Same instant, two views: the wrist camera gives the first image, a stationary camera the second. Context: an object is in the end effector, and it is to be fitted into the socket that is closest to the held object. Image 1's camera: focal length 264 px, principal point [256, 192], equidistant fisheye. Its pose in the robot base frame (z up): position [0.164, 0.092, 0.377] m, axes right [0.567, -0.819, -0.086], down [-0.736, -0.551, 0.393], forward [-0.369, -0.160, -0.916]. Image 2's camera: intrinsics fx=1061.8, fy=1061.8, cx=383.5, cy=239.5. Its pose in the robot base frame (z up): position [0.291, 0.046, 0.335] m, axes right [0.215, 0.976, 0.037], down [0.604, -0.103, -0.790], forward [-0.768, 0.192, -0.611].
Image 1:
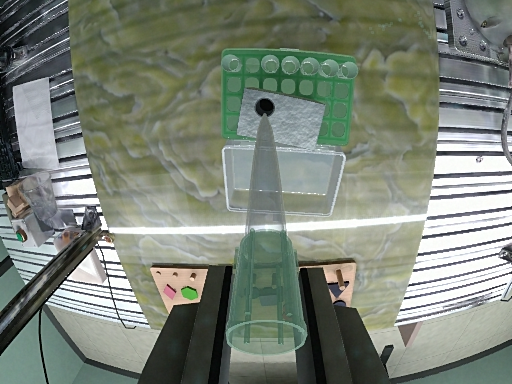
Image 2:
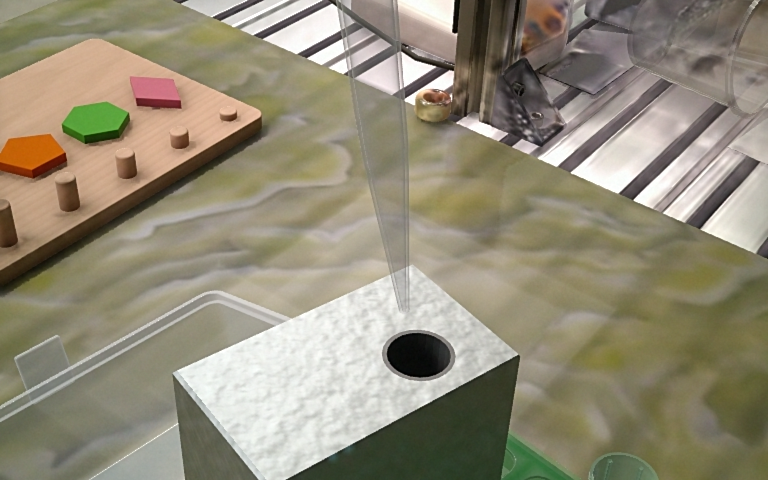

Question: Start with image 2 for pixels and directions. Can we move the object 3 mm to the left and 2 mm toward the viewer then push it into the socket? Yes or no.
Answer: No. That move goes the wrong way. Swing the object's rear end 8 deg to the right and 3 deg toward the viewer, pivoting on its leading end. Shift the object 3 mm to the right and 2 mm toward the viewer. Then slide it straight in.
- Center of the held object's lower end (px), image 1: [264, 114]
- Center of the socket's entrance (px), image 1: [264, 107]
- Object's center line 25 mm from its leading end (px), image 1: [264, 125]
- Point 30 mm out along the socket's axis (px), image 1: [261, 111]
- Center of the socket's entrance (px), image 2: [418, 354]
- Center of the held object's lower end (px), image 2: [404, 310]
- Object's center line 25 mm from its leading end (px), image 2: [391, 202]
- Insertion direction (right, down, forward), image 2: [-0.04, 0.79, 0.61]
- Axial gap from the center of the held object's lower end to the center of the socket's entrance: 10 mm
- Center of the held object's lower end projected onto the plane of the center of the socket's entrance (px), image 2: [402, 346]
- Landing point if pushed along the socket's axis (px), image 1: [265, 113]
